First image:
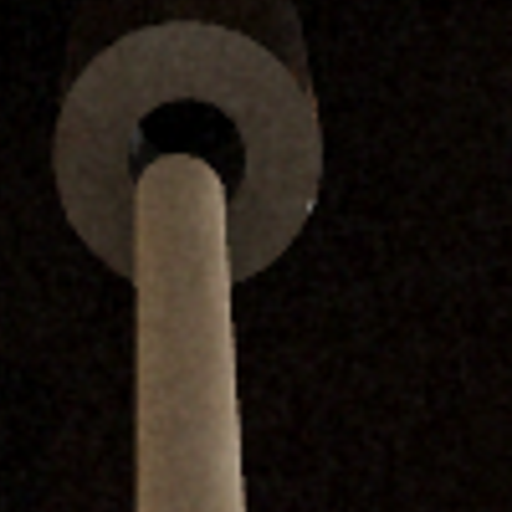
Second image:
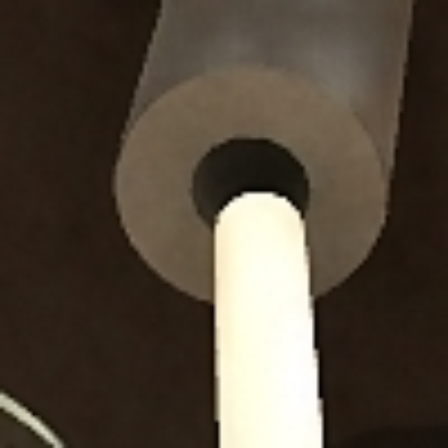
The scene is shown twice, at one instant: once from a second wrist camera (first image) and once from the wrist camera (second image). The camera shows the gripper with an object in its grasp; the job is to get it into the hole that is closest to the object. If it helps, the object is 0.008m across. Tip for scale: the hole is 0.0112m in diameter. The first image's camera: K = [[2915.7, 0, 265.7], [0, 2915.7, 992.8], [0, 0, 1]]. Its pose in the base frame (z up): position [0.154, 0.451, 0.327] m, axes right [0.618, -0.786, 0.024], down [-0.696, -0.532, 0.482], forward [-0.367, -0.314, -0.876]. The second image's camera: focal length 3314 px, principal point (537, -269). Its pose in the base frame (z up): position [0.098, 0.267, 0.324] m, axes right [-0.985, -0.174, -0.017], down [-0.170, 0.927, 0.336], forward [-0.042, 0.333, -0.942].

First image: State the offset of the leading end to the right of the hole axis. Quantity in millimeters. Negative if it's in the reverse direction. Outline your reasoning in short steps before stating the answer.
Leading end at (179, 195), hole at (186, 159)
Gap along the axis ≈ 8.2 mm
Pushed straight in, it lands at (179, 174)
Its miss has a component of 7.6 px to the left
Scale that way ≈ 10.69 px/mm
Offset = 7.6 / 10.69 = 0.7 mm
Final answer: -0.7
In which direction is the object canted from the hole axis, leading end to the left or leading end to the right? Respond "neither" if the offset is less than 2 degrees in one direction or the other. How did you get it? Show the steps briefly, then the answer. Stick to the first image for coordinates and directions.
Leading end at (179, 195)
50 mm back along its center line: (187, 444)
If it were straight, that would be at (177, 355)
The difference has a component of 9.1 px to the right
At about 13.02 px/mm, that's 9.1 / 13.02 = 0.7 mm
Its tail end leans asin(0.7 / 50) = 1° that way, so its leading end points to the left
Final answer: neither
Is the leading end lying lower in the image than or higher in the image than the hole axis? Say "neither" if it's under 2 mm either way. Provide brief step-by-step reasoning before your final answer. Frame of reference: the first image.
Leading end at (179, 195), hole at (186, 159)
Gap along the axis ≈ 8.2 mm
Pushed straight in, it lands at (179, 174)
Its miss has a component of 15.4 px toward the bottom of the picture
Scale that way ≈ 10.83 px/mm
Offset = 15.4 / 10.83 = 1.4 mm
Final answer: neither
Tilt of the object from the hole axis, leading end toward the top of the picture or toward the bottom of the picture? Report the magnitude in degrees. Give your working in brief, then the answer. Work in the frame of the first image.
Leading end at (179, 195)
50 mm back along its center line: (187, 444)
If it were straight, that would be at (177, 355)
The difference has a component of 91.1 px toward the bottom of the picture
At about 12.67 px/mm, that's 91.1 / 12.67 = 7.2 mm
Its tail end leans asin(7.2 / 50) = 8° that way, so its leading end points toward the top of the picture
Final answer: 8 degrees up
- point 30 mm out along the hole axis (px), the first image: (186, 241)
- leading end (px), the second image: (259, 233)
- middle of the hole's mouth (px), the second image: (250, 190)
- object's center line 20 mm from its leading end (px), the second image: (264, 328)
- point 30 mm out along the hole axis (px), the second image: (215, 358)
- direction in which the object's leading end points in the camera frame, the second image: [-0.10, -0.26, 0.96]
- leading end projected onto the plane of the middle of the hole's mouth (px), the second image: (267, 190)
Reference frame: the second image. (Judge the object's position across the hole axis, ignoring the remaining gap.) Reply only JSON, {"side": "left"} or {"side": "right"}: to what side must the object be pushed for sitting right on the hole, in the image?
{"side": "left"}
